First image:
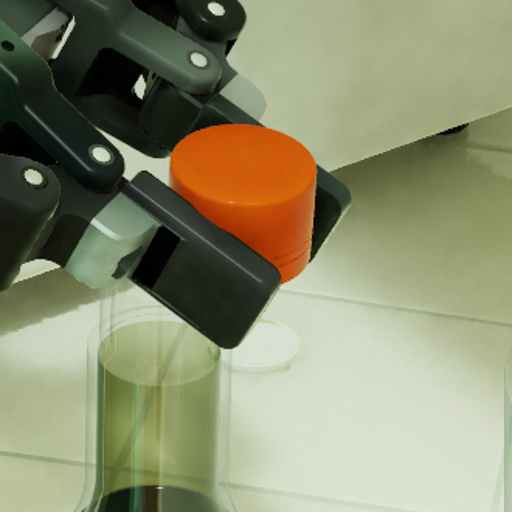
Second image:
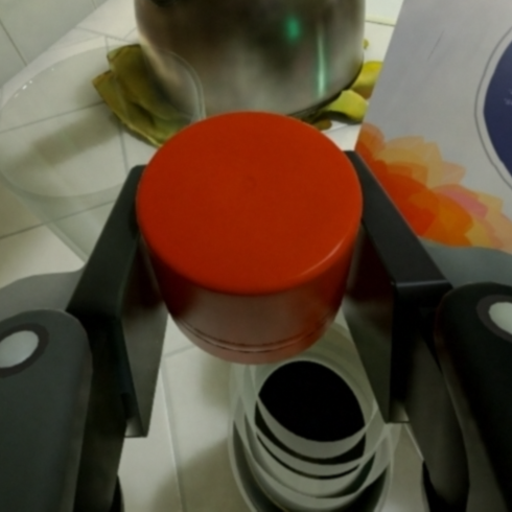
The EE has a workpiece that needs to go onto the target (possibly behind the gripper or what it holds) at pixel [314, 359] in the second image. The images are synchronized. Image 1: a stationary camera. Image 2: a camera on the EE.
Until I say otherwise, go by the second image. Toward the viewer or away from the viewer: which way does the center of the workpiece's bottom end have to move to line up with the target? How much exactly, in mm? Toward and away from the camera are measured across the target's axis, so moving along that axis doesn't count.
13.2 mm toward
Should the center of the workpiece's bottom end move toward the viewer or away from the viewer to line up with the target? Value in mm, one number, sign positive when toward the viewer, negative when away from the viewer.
13.2
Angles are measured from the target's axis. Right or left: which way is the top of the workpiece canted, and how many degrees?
Right, 2.9 degrees
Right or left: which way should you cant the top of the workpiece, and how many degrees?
Left, 2.9 degrees
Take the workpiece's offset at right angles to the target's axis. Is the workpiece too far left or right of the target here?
left
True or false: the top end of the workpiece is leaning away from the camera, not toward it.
True
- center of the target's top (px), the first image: (160, 275)
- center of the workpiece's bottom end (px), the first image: (236, 249)
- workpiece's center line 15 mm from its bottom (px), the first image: (241, 191)
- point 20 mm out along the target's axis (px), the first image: (162, 194)
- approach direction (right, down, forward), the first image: [-0.04, 0.88, 0.47]
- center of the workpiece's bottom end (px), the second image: (251, 264)
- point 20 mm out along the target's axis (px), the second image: (319, 314)
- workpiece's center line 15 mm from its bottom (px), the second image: (248, 214)
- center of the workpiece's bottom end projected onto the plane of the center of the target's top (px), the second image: (253, 278)
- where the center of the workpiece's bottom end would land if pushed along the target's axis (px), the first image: (235, 273)
